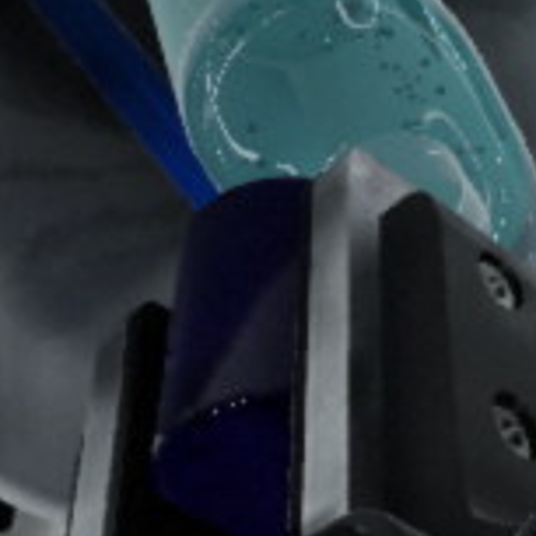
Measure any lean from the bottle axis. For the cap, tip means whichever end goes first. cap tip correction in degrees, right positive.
-16
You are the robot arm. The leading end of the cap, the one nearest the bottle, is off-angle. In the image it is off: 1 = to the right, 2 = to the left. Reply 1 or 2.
1
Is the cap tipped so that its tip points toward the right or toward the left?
Its tip points toward the right.
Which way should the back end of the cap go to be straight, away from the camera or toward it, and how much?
Toward the camera, 9 degrees.
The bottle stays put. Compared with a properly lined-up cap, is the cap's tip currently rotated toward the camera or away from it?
The tip is rotated 9° toward the camera.
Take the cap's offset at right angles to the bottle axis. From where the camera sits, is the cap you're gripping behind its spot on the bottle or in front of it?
In front
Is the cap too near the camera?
Yes
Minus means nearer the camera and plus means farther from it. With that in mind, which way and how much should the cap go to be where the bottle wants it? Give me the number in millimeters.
+4.1 mm
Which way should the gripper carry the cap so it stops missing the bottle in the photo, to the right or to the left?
It should carry it to the right.
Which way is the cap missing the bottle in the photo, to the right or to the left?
It's missing it to the left.
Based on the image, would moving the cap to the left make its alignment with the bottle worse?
Yes
